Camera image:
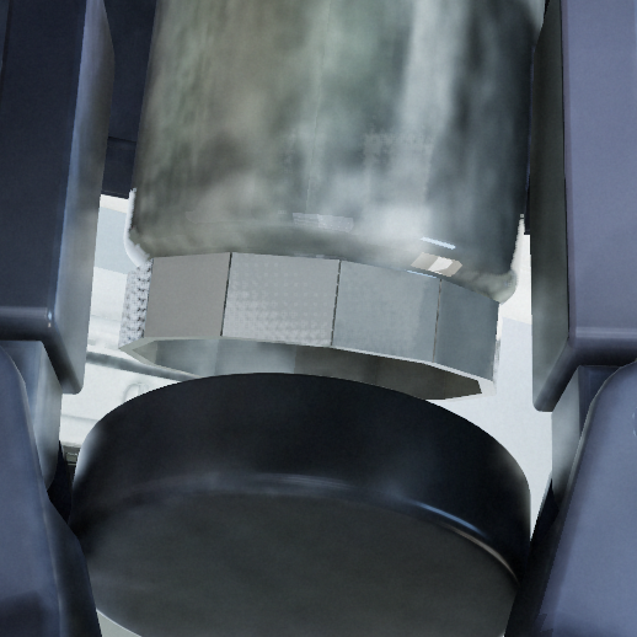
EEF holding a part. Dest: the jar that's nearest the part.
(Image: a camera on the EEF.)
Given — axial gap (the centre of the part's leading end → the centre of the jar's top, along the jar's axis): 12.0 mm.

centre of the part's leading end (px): (302, 489)
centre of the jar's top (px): (308, 372)
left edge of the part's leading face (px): (78, 466)
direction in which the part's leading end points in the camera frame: [0.09, -0.82, 0.56]
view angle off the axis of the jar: 82 deg
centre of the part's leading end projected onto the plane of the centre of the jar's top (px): (316, 370)
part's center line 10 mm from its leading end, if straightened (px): (291, 592)
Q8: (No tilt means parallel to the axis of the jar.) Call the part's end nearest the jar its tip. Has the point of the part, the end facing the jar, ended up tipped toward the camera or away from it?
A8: Away from it
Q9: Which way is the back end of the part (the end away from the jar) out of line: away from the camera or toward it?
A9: Toward it
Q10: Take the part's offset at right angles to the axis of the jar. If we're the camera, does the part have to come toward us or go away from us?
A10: away from us
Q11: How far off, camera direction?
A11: 2 mm too close to the camera.
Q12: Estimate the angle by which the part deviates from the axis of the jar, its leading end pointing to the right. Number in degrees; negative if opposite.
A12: -1
